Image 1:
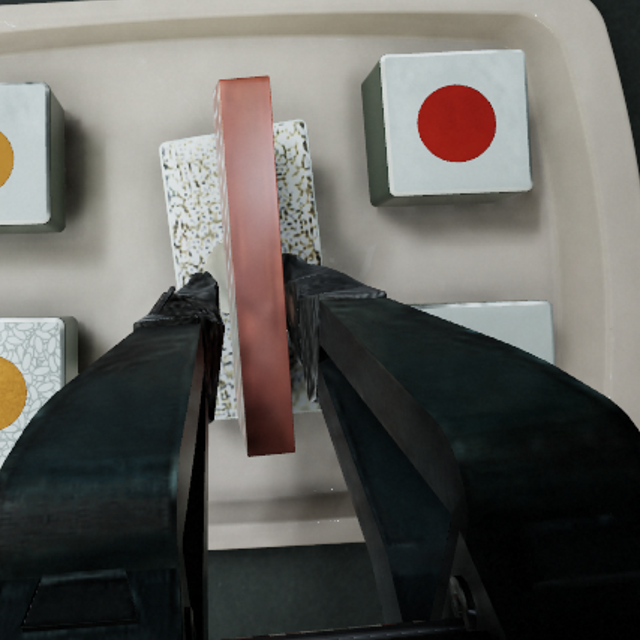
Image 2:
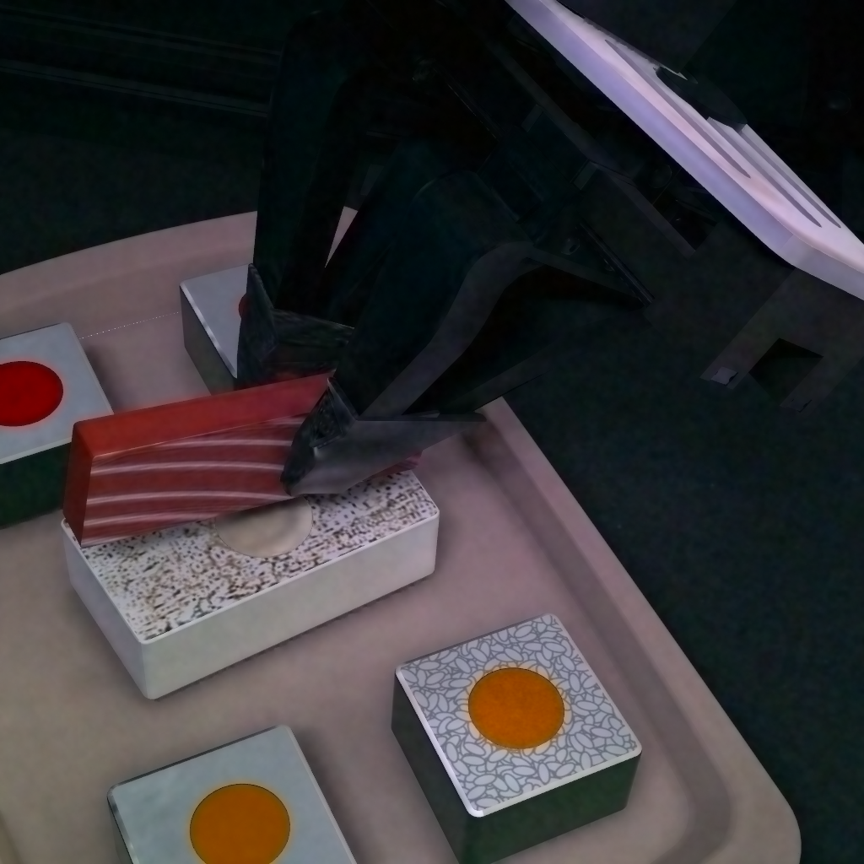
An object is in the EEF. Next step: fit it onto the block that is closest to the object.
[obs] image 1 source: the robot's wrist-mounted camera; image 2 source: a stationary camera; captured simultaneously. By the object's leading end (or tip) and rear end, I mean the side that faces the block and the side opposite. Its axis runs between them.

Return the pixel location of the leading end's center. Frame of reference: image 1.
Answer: [245, 259]
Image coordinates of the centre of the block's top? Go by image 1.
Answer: [248, 269]
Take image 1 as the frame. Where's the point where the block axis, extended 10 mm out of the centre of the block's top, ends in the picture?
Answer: [252, 267]
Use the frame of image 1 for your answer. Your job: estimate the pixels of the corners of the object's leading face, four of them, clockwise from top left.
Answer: [211, 93], [254, 90], [277, 413], [237, 417]
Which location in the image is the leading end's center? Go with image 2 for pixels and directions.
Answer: [248, 491]
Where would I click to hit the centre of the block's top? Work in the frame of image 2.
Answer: [255, 516]
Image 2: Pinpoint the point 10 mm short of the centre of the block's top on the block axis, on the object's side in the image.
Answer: [254, 484]
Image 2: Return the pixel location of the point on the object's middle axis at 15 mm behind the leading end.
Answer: [259, 438]
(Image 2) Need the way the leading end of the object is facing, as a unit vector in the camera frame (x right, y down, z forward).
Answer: [-0.22, 0.73, 0.65]
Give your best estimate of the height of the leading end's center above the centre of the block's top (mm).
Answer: 10.3
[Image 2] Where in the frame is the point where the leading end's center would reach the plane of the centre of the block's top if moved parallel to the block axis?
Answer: [249, 524]
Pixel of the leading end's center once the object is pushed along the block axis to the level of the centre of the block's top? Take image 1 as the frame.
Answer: [242, 261]
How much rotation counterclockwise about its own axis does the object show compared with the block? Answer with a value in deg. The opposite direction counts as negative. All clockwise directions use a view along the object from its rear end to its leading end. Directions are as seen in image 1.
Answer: -1
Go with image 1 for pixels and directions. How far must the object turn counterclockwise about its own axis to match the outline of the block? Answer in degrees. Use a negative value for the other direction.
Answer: 1
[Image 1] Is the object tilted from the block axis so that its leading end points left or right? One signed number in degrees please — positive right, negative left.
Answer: -1
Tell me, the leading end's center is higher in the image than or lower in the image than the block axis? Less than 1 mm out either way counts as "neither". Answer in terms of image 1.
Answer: higher
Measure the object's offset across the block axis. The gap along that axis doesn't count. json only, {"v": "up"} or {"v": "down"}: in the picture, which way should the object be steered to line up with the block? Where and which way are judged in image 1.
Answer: {"v": "down"}
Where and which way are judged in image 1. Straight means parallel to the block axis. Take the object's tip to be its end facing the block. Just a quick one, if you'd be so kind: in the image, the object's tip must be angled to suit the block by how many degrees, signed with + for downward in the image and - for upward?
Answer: +11°
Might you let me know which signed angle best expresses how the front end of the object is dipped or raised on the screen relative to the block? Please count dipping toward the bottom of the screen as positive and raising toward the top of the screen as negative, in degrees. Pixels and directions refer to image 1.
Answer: -11°
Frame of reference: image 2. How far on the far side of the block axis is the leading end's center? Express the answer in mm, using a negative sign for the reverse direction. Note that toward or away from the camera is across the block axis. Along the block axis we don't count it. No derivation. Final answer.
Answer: -2.1
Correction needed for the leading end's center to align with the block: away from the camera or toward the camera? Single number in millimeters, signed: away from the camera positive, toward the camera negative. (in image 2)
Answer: 2.1
